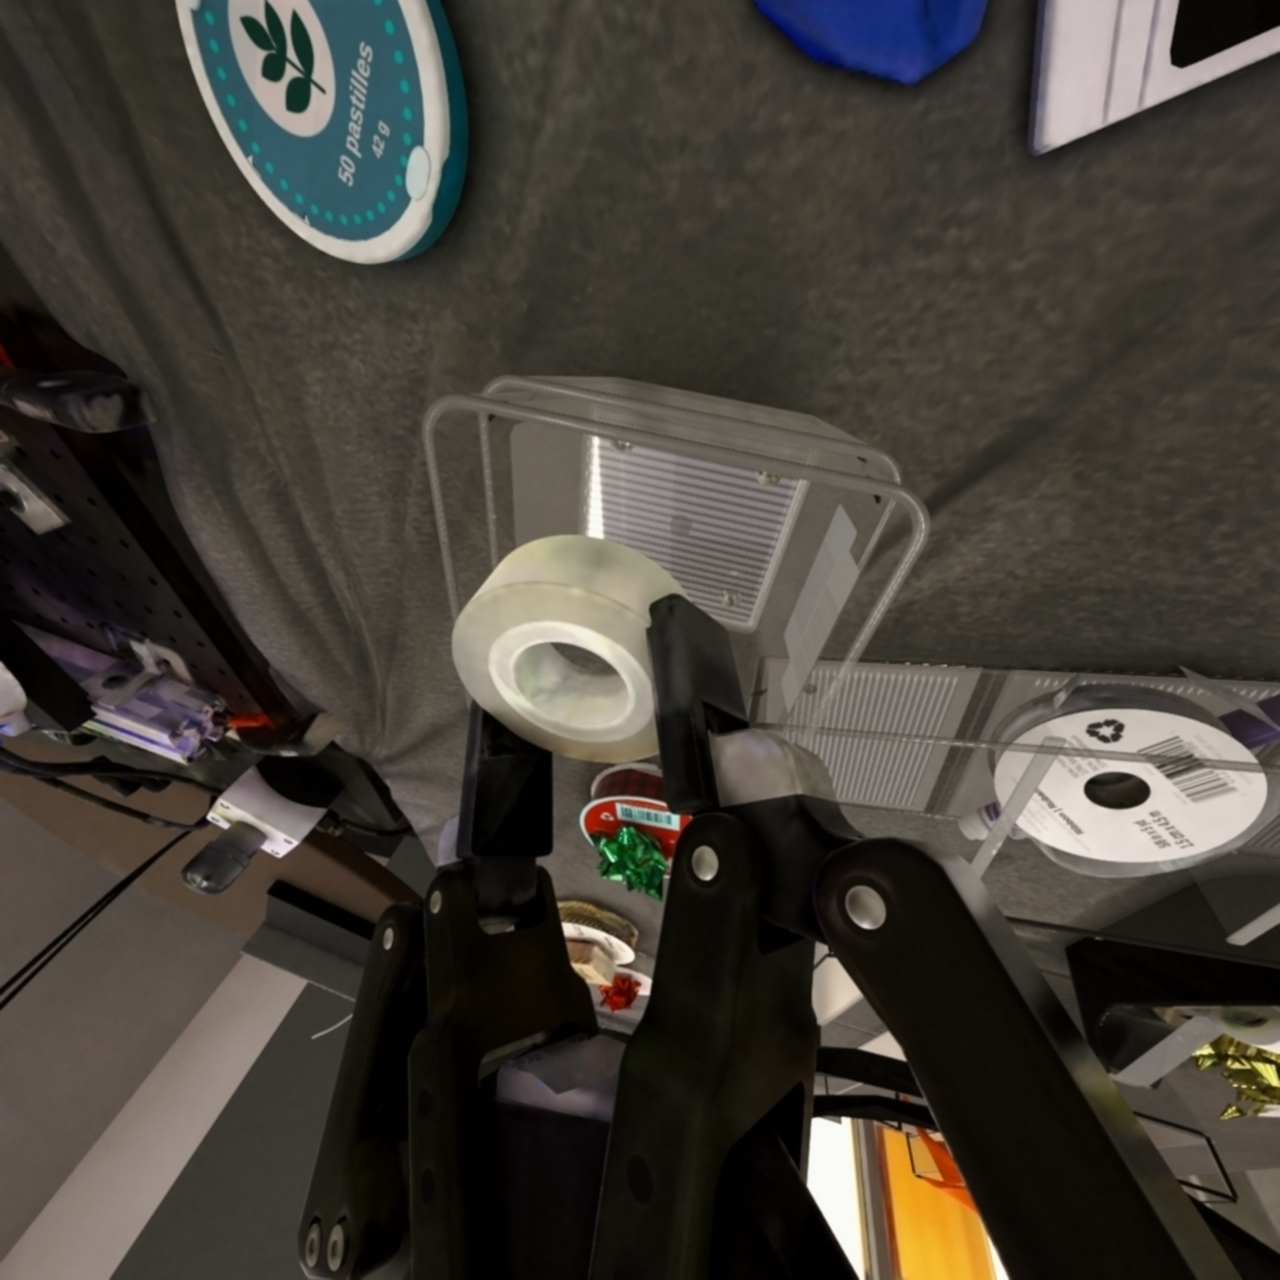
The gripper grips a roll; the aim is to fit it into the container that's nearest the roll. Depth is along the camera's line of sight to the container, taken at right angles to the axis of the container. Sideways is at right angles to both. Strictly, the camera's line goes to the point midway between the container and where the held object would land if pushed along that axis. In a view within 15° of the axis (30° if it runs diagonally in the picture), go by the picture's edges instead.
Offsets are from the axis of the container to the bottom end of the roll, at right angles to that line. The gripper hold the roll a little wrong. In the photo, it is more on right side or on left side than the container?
Left side

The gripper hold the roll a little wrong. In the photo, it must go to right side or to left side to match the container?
Right side

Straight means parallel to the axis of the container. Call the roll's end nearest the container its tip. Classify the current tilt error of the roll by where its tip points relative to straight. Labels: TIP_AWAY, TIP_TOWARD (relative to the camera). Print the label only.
TIP_TOWARD

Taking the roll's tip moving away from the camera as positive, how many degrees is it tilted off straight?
-2°

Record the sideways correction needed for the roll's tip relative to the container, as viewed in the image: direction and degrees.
Right, 3°

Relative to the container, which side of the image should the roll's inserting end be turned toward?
Right

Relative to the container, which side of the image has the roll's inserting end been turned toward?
Left
